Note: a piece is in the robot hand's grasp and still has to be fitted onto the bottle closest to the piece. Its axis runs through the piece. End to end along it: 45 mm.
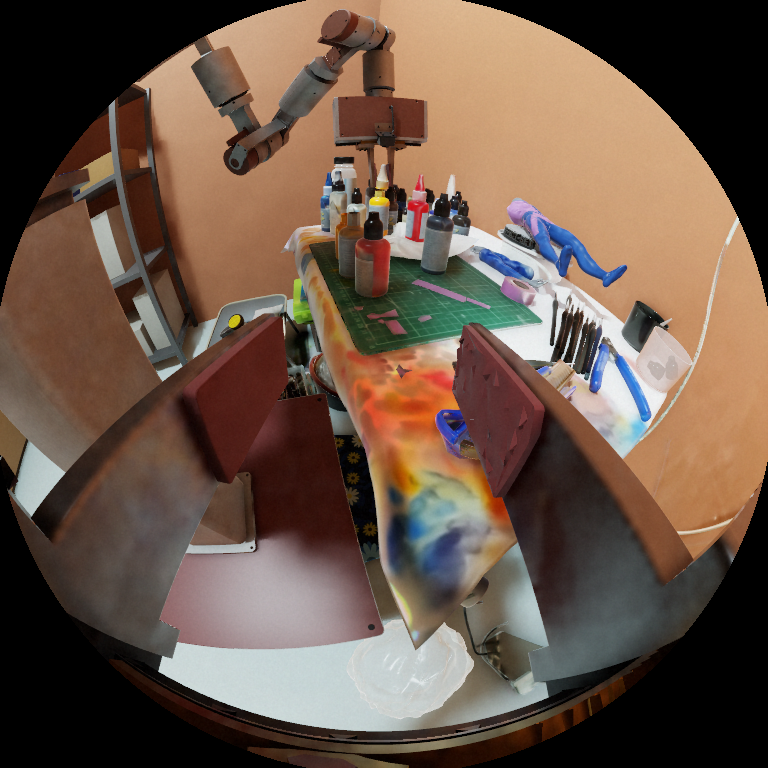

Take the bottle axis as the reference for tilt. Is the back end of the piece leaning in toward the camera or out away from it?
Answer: toward
